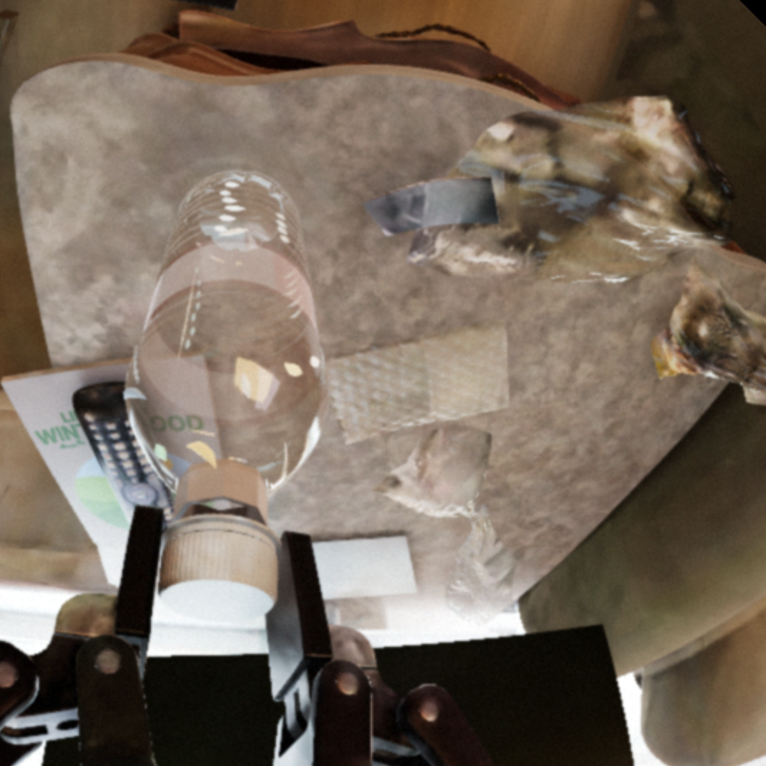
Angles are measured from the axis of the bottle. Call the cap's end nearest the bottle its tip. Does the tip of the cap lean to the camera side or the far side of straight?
It leans to the camera side, by 3°.
